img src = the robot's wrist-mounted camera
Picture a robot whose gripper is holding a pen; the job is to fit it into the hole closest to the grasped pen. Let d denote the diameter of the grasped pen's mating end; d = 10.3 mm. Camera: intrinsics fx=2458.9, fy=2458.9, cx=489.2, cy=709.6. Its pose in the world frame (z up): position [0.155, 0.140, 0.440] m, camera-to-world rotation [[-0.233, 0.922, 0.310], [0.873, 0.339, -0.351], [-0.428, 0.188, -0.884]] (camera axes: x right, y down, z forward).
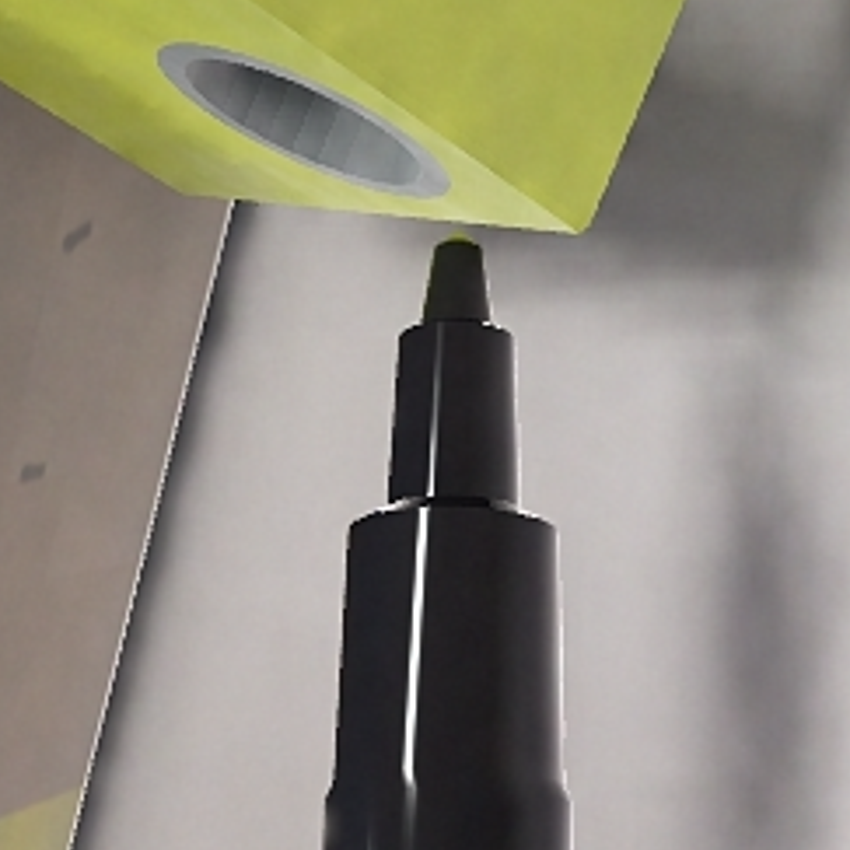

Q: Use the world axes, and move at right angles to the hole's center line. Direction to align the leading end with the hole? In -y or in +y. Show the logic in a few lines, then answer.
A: Move right ≈ -8.8 mm, along [0.19, 0.88, -0.43]
Move away from the camera ≈ 1.5 mm, along [0.35, -0.47, -0.81]
y: -8.8 × 0.88 + 1.5 × -0.47 = -8.4 mm
Answer: -y
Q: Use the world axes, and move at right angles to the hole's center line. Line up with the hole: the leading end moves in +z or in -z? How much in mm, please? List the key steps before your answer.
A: Move right ≈ -8.8 mm, along [0.19, 0.88, -0.43]
Move away from the camera ≈ 1.5 mm, along [0.35, -0.47, -0.81]
z: -8.8 × -0.43 + 1.5 × -0.81 = 2.6 mm
Answer: 2.6 mm +z
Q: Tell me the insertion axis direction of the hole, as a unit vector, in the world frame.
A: [-0.92, 0.00, -0.40]
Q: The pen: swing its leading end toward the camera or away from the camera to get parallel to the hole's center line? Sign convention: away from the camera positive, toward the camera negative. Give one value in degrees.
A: -9
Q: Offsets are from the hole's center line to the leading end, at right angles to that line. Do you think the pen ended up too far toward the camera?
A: Yes
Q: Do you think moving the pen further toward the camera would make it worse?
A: Yes
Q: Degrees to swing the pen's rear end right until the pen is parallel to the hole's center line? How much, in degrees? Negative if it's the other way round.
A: -21
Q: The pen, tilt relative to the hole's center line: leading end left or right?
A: left
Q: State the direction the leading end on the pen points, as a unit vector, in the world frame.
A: [-0.86, -0.38, -0.34]
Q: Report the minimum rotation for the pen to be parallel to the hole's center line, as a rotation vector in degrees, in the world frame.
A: [9, -2, -20]
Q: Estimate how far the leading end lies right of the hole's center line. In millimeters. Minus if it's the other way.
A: 8.8
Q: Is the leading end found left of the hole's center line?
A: no
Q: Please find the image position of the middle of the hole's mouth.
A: (304, 123)
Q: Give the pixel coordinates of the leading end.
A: (458, 230)
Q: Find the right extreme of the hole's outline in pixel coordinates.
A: (422, 177)
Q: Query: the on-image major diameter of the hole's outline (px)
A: 260
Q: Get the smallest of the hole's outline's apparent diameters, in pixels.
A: 65
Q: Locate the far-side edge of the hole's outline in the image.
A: (295, 154)
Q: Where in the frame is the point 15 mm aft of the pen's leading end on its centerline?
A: (453, 532)
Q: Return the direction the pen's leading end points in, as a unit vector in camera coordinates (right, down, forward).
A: [0.01, -0.99, 0.17]
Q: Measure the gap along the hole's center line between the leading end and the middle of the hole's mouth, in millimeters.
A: 2.0
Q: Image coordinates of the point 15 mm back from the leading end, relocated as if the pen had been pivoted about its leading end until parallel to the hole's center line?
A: (337, 514)
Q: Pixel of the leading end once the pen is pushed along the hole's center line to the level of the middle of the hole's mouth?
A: (474, 192)
